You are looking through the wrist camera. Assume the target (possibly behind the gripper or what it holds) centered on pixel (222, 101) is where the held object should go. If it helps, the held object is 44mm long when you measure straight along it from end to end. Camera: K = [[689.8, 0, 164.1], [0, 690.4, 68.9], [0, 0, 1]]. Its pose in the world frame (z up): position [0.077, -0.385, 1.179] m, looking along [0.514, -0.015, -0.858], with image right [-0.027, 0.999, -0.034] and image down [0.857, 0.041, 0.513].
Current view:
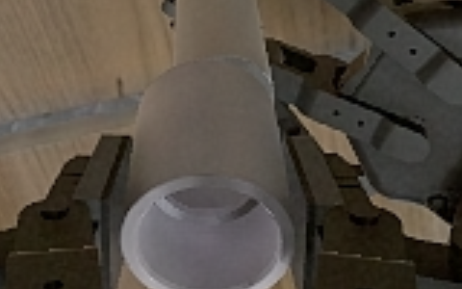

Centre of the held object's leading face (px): [206, 119]
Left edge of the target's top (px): [171, 103]
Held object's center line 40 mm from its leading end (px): [207, 231]
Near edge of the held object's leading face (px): [202, 58]
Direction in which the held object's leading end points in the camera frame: [0.05, -0.49, 0.87]
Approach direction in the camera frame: [0.03, -0.51, 0.86]
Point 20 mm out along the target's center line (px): [226, 148]
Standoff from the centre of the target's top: 10.2 mm
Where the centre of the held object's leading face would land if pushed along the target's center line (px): [205, 96]
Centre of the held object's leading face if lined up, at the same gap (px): [224, 124]

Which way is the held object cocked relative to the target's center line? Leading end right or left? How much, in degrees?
Right, 1 degree

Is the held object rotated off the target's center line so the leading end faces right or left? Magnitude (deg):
Right, 1 degree

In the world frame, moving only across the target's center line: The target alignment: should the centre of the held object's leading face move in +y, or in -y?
+y

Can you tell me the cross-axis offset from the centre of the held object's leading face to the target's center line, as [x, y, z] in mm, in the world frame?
[1.3, 4.6, 0.0]

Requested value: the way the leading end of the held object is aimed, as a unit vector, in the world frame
[0.03, 0.01, -1.00]

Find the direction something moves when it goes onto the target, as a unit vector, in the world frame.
[0.00, 0.00, -1.00]

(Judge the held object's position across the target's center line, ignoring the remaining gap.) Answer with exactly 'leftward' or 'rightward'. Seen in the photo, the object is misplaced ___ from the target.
leftward

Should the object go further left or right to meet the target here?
right

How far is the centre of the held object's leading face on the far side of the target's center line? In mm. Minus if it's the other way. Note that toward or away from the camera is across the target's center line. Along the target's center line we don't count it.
-1.8

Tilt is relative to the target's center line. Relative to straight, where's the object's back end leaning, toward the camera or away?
It's leaning toward the camera.
